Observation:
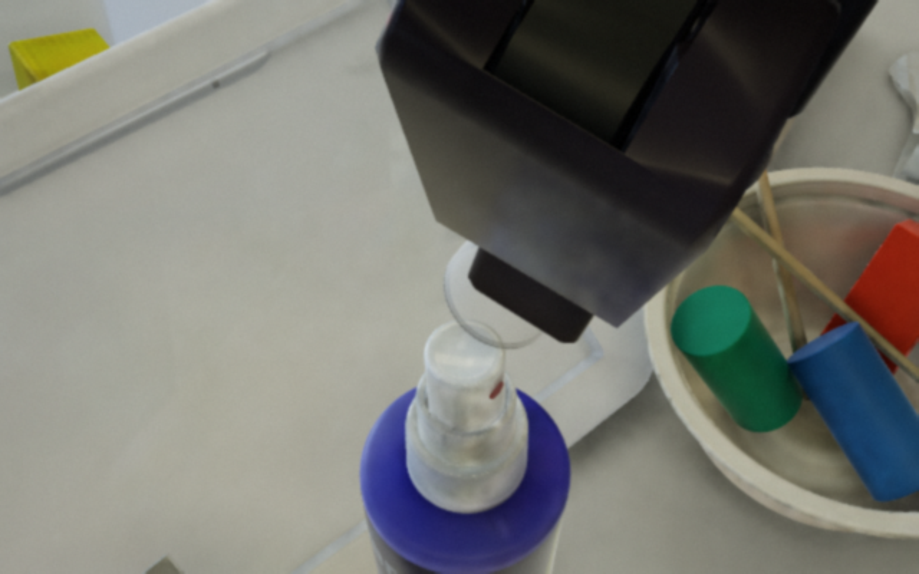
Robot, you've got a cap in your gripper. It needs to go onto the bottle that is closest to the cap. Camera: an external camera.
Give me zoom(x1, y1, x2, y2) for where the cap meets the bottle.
zoom(390, 190, 600, 400)
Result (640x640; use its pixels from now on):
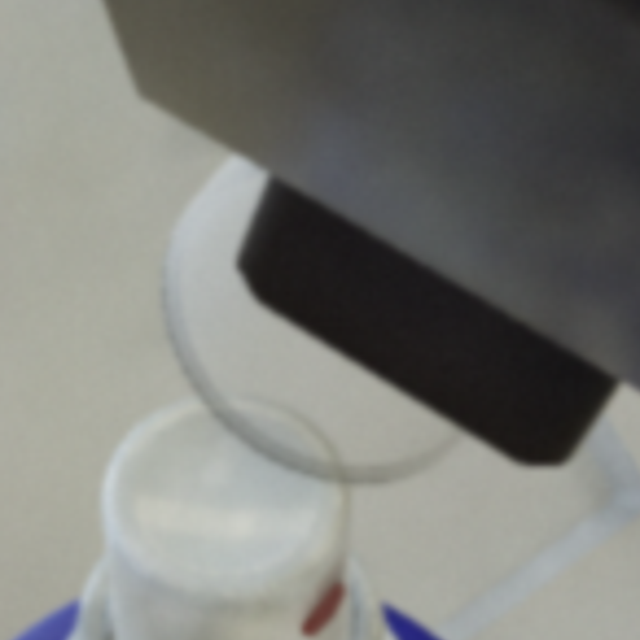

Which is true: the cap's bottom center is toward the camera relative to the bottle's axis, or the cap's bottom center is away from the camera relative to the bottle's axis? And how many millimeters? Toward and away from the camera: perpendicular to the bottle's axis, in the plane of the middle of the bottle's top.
Away, 8 mm

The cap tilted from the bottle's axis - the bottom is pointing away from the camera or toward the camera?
Away

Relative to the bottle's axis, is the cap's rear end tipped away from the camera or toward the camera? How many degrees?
Toward, 8 degrees

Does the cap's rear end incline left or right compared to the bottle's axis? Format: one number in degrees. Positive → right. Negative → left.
21

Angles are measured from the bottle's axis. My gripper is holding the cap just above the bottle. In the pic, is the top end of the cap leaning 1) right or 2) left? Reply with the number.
1

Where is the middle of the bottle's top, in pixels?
(227, 490)

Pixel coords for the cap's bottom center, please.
(332, 316)

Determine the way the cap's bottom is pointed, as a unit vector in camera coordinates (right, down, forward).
[-0.36, 0.42, 0.84]

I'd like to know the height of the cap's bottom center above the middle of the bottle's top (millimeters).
9 mm

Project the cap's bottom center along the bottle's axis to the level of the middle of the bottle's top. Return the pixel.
(327, 396)

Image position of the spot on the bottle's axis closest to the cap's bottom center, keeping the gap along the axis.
(227, 412)

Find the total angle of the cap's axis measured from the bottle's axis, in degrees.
23 degrees
